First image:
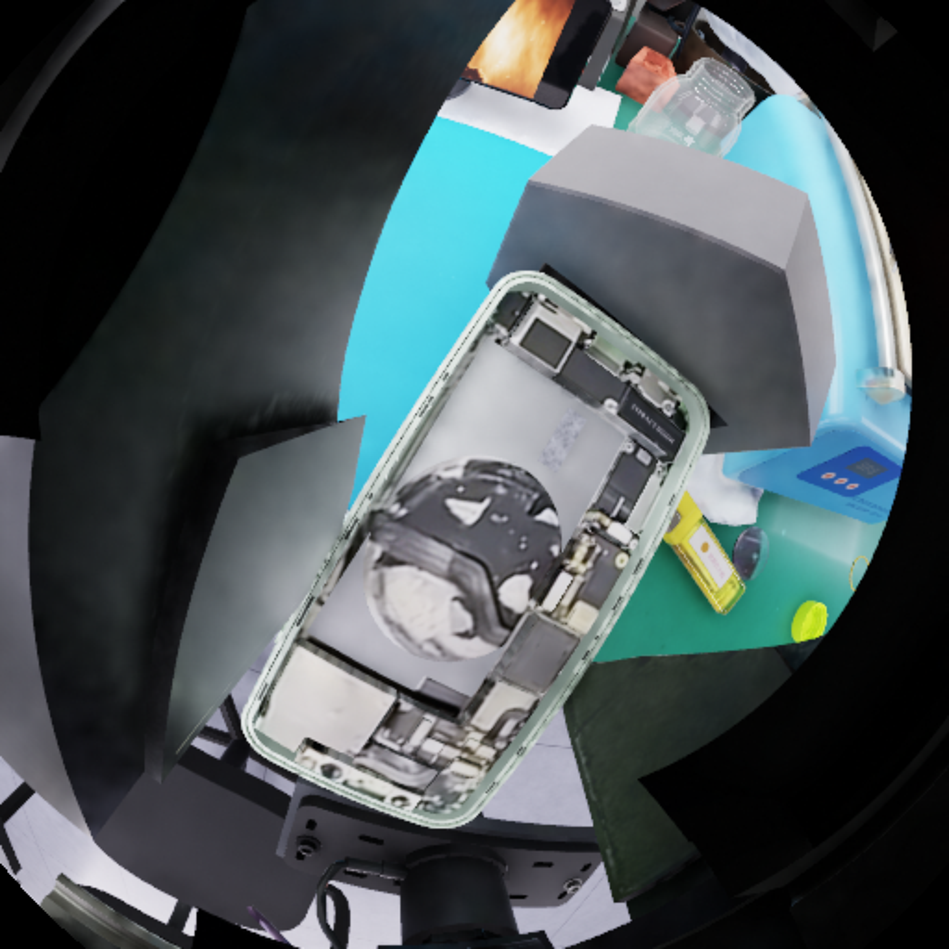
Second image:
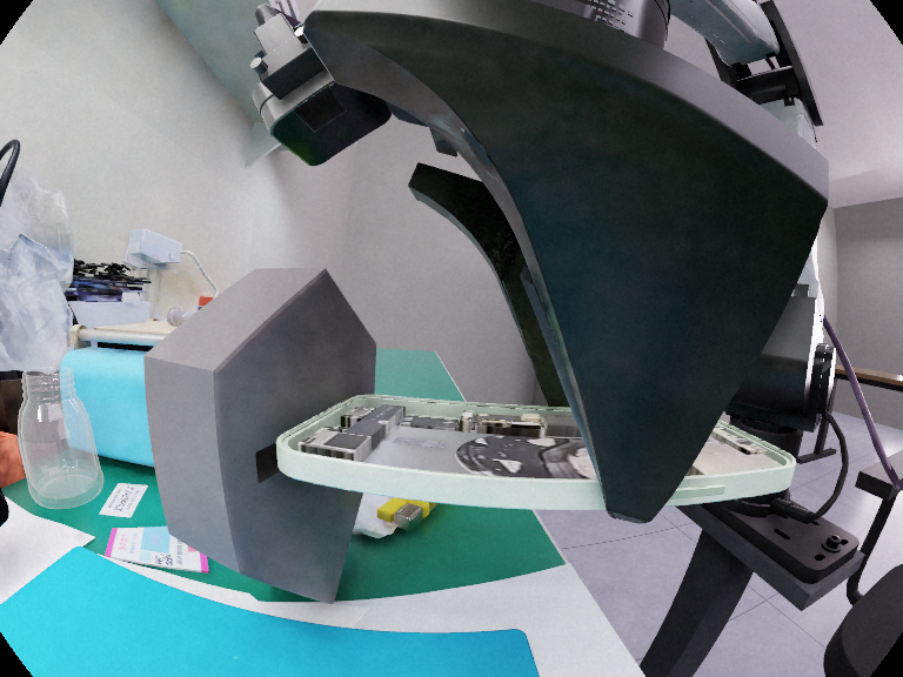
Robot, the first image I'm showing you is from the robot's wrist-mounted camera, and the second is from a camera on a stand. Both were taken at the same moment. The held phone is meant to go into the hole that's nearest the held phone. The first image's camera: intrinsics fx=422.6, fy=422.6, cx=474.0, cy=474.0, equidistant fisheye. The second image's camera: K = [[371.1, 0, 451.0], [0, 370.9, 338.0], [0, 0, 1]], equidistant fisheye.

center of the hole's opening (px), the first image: x=638, y=349
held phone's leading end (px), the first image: x=624, y=336
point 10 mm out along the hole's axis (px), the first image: x=622, y=374
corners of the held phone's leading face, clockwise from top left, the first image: x=539, y=266, x=707, y=396, x=692, y=400, x=531, y=279
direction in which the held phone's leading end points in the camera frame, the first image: [0.52, -0.85, 0.10]
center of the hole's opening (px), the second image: x=321, y=433
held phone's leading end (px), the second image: x=320, y=422
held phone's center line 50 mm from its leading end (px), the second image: x=472, y=439
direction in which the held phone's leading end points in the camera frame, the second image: [-0.99, -0.06, 0.12]
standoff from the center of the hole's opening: 3.9 mm
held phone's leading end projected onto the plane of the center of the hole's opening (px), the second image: x=310, y=420
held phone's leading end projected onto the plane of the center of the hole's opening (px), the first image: x=630, y=326

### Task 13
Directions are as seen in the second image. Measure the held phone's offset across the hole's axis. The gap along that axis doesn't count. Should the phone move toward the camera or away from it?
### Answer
away

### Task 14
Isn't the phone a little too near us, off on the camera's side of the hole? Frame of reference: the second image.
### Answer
Yes

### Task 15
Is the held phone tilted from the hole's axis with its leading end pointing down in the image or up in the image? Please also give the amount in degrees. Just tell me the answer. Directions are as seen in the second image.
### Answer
down, 3°

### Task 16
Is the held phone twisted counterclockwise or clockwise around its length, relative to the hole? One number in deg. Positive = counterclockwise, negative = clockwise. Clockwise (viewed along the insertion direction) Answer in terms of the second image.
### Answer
0

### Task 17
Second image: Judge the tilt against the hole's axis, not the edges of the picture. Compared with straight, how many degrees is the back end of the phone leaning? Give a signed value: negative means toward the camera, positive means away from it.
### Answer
+4°

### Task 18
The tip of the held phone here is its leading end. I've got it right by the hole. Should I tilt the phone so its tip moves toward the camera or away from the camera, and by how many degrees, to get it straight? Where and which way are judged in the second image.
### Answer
Tip away from the camera, 4°
